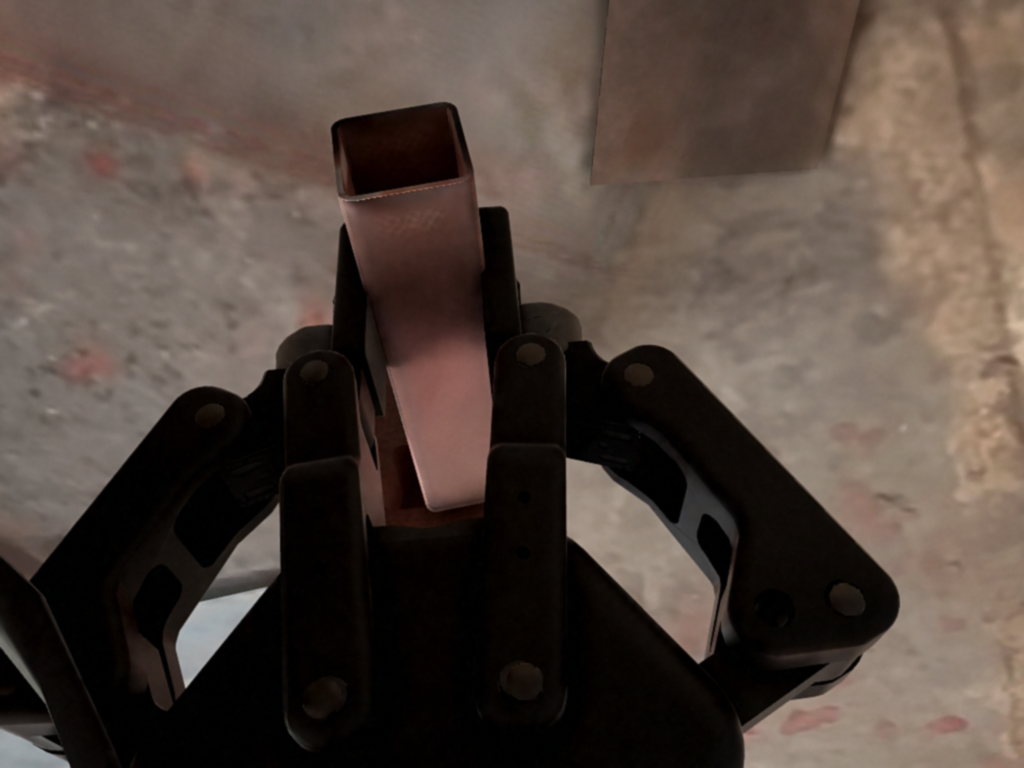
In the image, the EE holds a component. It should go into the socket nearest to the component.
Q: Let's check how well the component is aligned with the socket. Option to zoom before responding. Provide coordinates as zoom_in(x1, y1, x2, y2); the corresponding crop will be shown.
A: zoom_in(260, 220, 770, 730)
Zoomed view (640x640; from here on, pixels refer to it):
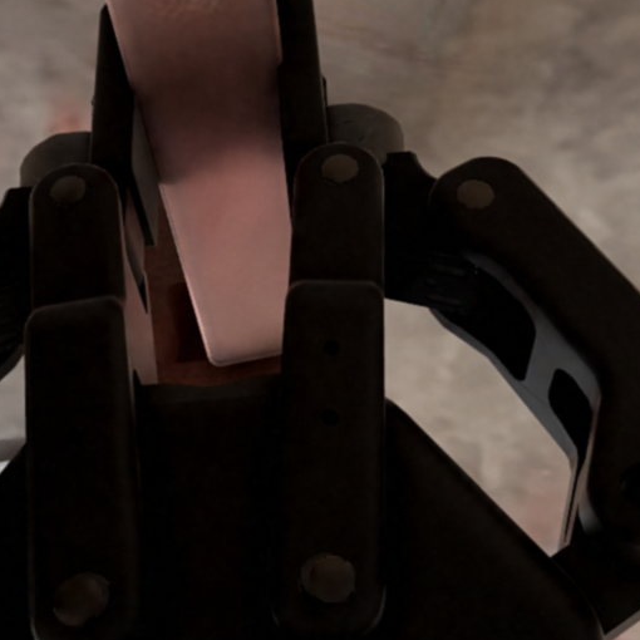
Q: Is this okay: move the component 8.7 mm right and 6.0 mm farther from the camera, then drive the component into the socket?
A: Not yet. That move goes the wrong way. Swing the component's tail end 16 degrees farther from the camera, pivoting on its leading end. Twist it 10 degrees clockwise, as seen from its tail end. Shift the component 8.7 mm left and 6.0 mm farther from the camera. Then slide it straight in.
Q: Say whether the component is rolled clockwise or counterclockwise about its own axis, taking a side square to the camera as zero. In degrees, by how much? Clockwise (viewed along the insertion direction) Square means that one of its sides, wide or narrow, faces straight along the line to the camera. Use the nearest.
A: Clockwise, 1 degree
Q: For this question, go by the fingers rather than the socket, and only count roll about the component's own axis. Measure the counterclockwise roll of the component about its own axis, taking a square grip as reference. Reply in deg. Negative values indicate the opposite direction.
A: 7
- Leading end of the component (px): (255, 310)
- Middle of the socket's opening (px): (217, 317)
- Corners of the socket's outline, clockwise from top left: (167, 283), (276, 274), (273, 355), (152, 364)
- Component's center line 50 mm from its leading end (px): (226, 167)
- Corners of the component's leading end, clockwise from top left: (195, 276), (297, 256), (318, 347), (209, 369)
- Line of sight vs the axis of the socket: 49 degrees
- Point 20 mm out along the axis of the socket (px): (202, 250)
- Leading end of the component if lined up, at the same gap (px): (214, 301)
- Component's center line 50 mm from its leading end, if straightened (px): (219, 121)
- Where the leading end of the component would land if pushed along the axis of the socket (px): (258, 326)
